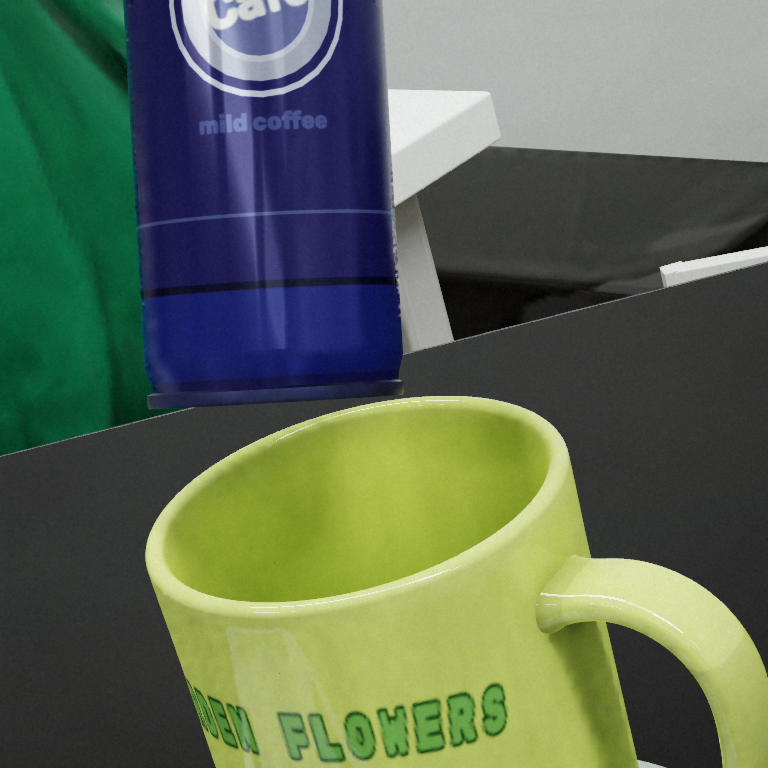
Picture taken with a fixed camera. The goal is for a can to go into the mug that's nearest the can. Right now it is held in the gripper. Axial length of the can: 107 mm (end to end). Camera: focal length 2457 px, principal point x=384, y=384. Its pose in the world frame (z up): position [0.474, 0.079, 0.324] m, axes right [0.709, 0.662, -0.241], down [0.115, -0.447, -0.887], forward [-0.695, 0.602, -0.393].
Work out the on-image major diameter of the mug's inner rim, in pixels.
402
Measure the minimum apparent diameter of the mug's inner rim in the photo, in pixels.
172
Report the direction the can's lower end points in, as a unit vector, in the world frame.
[0.15, -0.41, -0.90]
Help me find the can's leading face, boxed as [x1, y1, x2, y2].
[148, 394, 404, 409]
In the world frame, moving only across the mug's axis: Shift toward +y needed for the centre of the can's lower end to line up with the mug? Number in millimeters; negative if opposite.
4.0
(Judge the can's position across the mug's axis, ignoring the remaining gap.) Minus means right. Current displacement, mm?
9.5 mm
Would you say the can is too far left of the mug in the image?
Yes
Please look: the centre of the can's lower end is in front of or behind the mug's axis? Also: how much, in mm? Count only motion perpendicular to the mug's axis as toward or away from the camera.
5.5 mm behind
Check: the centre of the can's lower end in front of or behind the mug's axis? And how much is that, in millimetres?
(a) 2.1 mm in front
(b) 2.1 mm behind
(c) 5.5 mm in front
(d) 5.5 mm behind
d
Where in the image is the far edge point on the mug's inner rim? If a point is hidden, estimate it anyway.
x=329, y=417
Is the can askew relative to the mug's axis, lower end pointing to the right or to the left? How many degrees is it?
13° left
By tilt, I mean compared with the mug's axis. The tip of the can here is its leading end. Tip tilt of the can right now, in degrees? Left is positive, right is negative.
+13°
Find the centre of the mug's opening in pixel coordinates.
x=353, y=494
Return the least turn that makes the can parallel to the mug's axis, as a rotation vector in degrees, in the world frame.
[24, 9, 0]
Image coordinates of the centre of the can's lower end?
x=276, y=401
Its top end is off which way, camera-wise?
Away from the camera.
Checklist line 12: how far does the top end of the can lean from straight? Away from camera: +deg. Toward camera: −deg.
23°
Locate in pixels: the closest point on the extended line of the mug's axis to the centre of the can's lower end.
x=326, y=399
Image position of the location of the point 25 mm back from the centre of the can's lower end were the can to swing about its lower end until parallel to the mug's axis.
x=242, y=285
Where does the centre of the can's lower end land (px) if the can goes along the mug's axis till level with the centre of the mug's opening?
x=303, y=496
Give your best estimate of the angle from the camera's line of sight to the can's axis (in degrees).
90
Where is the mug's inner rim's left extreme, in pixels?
x=159, y=550
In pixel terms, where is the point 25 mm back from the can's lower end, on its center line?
x=268, y=273
